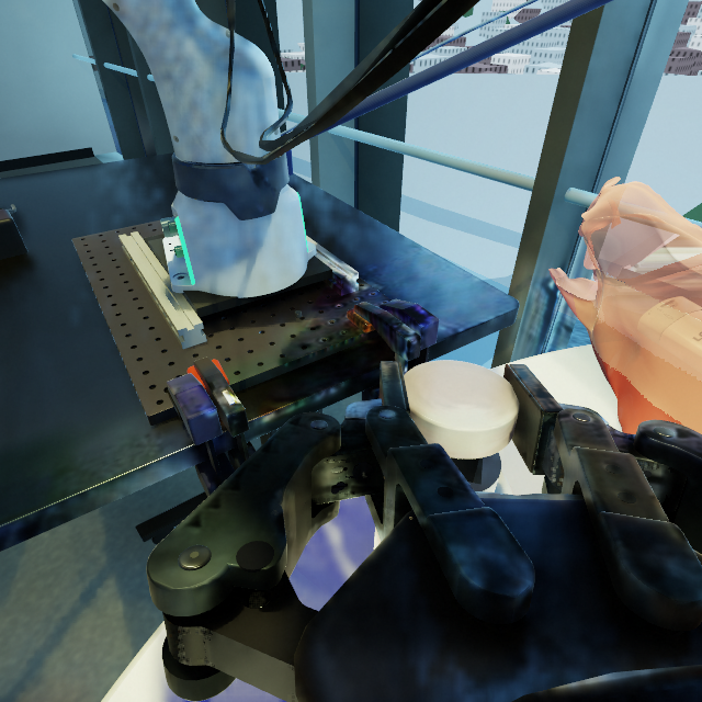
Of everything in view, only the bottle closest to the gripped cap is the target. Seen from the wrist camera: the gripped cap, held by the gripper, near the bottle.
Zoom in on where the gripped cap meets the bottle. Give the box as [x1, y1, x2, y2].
[360, 350, 580, 570]
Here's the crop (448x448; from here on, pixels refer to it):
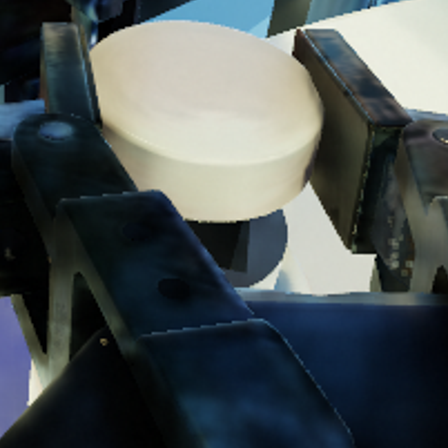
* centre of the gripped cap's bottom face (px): (190, 140)
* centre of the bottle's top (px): (192, 215)
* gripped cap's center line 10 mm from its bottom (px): (198, 93)
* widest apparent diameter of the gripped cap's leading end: 242 px
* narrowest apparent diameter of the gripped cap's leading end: 145 px
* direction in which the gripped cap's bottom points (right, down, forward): [-0.02, 0.86, 0.51]
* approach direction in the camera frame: [-0.01, 0.79, 0.61]
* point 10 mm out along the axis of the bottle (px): (200, 179)
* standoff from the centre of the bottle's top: 22.7 mm
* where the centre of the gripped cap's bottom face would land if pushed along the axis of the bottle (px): (173, 226)
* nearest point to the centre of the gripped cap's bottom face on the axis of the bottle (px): (211, 129)

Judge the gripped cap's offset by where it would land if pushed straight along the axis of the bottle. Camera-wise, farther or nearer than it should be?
Nearer

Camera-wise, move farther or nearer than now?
Farther

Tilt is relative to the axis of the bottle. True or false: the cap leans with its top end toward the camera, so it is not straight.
False

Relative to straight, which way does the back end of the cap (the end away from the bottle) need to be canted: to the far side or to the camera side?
Camera side
